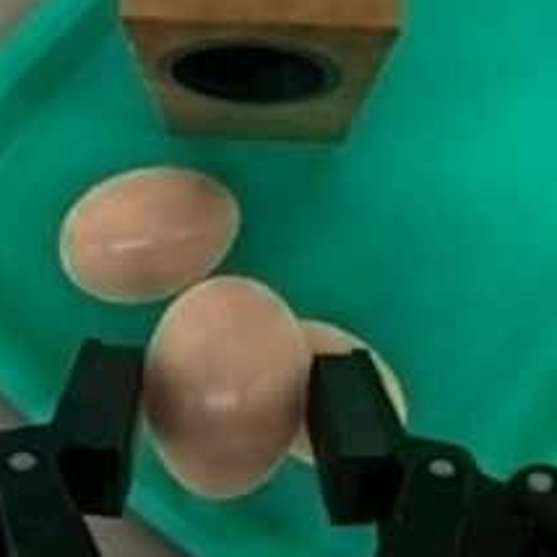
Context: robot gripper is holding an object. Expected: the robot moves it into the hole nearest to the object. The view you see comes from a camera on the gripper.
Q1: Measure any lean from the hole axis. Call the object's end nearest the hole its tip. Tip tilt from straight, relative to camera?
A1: 6° toward the camera.
